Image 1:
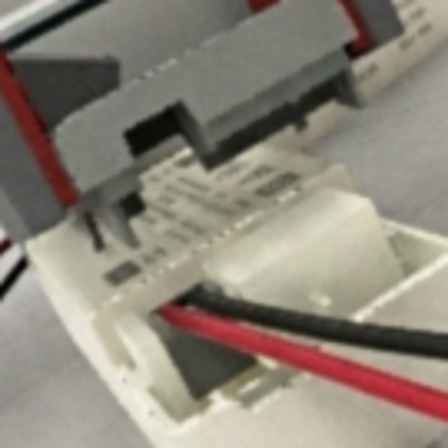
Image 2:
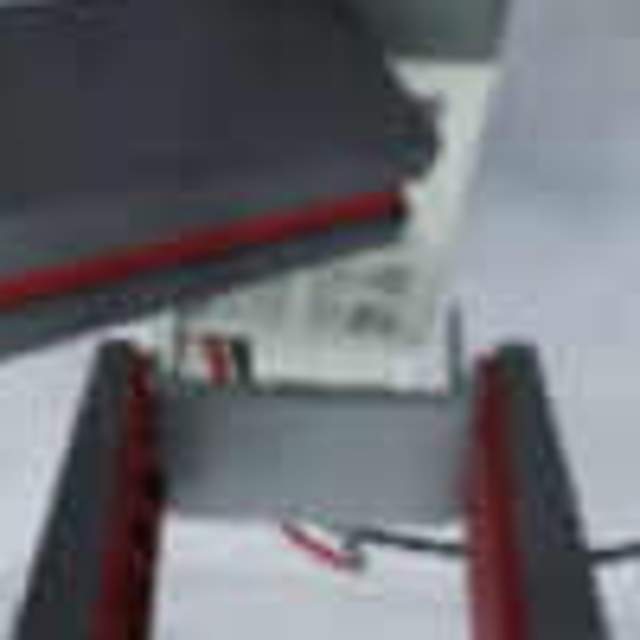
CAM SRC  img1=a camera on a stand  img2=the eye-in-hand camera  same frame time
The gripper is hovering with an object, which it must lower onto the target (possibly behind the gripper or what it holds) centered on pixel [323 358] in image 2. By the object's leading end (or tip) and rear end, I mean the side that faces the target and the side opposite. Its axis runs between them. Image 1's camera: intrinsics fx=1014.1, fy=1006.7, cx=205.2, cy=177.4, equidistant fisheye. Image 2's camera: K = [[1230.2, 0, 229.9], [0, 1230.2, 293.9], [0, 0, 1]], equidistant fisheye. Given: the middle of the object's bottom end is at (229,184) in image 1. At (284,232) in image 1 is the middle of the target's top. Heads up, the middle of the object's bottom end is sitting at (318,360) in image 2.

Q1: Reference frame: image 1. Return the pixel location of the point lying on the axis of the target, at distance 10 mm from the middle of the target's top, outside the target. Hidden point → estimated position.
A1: (250,162)
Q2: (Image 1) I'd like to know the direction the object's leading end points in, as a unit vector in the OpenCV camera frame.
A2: [0.49, 0.87, 0.07]
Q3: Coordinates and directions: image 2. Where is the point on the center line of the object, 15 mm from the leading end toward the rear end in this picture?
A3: (314,447)
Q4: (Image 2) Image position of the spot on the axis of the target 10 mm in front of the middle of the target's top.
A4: (320,419)
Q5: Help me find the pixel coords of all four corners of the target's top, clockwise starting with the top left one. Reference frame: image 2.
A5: (253,327), (400,338), (388,387), (250,377)
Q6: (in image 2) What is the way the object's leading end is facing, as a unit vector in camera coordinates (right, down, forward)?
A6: [0.08, -0.69, 0.72]
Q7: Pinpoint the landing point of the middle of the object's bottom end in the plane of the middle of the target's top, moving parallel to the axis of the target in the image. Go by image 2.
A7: (319,321)
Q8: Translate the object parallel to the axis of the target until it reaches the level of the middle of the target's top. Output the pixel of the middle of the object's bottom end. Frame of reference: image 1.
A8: (250,225)
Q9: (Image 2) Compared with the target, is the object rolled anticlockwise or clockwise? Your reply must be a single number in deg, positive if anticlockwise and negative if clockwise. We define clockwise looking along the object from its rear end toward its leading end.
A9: 4
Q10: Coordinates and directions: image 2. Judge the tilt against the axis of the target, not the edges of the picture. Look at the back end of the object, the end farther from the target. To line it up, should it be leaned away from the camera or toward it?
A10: Away
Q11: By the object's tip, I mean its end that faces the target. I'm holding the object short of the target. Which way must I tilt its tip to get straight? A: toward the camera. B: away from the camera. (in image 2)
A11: A
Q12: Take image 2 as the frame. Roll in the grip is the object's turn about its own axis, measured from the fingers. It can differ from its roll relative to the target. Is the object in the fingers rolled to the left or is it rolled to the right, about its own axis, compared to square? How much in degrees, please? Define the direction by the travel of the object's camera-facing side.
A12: 0 degrees
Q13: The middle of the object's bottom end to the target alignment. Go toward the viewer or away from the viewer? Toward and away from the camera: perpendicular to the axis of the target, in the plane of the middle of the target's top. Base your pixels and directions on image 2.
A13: Away
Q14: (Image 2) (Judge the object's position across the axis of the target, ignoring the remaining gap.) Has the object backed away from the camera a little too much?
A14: No
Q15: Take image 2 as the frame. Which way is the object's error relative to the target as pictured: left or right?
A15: Left
